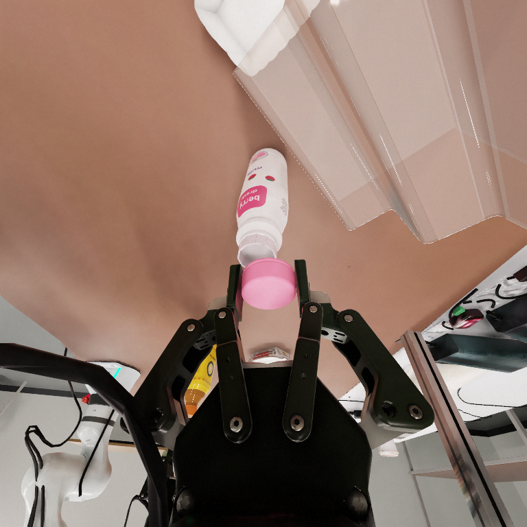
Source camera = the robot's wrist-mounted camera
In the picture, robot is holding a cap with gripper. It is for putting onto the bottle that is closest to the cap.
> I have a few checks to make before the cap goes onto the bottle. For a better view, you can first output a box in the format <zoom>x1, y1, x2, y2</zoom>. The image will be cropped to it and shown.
<zoom>220, 200, 340, 320</zoom>
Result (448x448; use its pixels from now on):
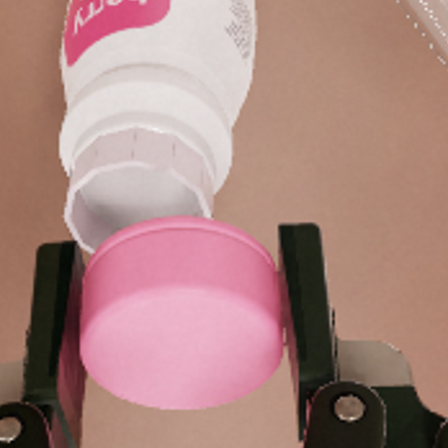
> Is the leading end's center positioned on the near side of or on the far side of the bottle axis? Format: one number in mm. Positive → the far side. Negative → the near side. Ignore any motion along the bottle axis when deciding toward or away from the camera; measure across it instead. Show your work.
Leading end at [180, 281], bottle at [137, 218]
Gap along the axis ≈ 22.9 mm
Pushed straight on, it lands at [185, 207]
Its miss has a component of 15.7 px to the near side
Scale that way ≈ 3.25 px/mm
Offset = 15.7 / 3.25 = 4.8 mm
Answer: -4.8
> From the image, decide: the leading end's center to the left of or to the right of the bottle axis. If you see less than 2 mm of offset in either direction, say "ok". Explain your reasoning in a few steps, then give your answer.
Leading end at [180, 281], bottle at [137, 218]
Gap along the axis ≈ 22.9 mm
Pushed straight on, it lands at [185, 207]
Its miss has a component of 46.6 px right
Scale that way ≈ 4.42 px/mm
Offset = 46.6 / 4.42 = 10.5 mm
Answer: Right
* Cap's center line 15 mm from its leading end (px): [181, 339]
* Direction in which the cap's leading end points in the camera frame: [0.00, -0.72, 0.69]
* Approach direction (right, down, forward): [0.06, -0.69, 0.72]
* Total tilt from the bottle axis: 4 degrees
